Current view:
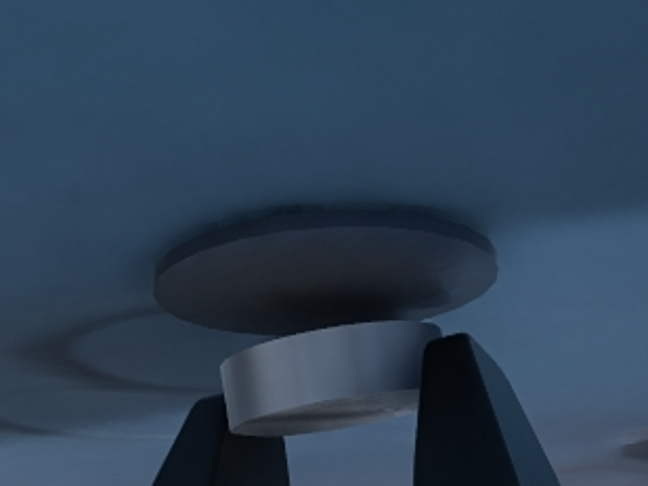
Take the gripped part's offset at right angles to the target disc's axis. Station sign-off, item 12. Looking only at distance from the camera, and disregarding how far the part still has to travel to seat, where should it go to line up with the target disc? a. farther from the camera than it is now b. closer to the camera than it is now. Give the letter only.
b
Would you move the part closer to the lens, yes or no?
Yes
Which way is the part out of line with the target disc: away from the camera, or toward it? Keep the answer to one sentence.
It is out of line away from the camera.
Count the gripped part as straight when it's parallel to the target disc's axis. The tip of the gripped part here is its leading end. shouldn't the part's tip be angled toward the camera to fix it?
no
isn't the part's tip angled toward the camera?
yes
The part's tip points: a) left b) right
a
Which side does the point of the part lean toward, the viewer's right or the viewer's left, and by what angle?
The viewer's left, 6°
